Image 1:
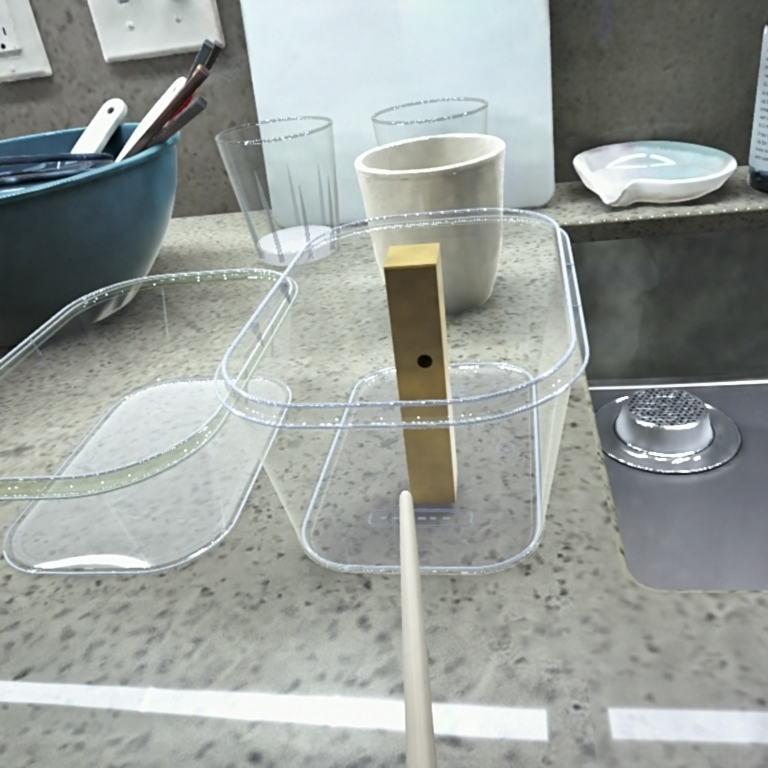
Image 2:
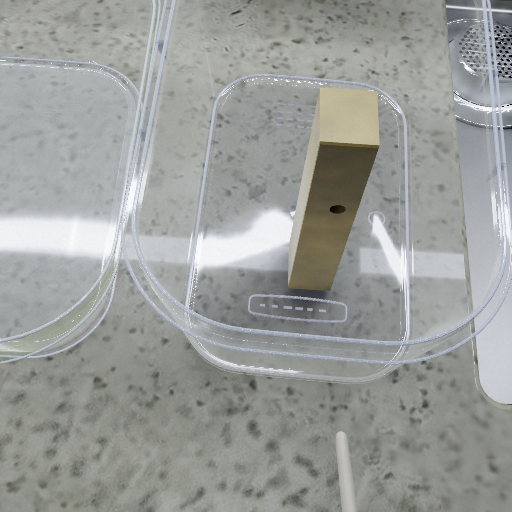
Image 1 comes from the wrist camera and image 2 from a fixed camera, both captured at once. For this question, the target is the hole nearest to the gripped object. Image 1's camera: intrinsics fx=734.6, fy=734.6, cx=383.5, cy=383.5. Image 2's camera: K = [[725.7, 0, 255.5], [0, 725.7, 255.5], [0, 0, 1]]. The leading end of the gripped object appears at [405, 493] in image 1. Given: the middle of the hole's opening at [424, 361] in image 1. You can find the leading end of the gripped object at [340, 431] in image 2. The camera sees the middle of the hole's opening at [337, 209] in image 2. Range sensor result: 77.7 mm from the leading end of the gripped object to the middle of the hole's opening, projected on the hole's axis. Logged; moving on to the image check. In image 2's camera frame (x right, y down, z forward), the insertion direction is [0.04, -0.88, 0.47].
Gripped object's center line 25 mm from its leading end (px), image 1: [409, 563]
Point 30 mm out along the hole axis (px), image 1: [418, 404]
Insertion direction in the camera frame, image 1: [0.11, -0.50, 0.86]
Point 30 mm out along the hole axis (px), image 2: [338, 287]
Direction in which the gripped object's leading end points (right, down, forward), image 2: [-0.07, -0.92, 0.38]
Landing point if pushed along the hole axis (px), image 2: [338, 208]
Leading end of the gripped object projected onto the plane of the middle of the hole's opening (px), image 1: [424, 359]
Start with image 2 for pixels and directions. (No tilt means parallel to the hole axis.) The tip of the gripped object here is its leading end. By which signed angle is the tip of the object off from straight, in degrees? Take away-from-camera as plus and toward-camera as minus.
-6°
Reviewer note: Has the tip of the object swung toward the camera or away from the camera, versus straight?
The tip has swung 6° toward the camera.
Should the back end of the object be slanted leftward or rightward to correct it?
It should be slanted leftward.
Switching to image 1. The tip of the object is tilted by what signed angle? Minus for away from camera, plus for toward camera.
+4°
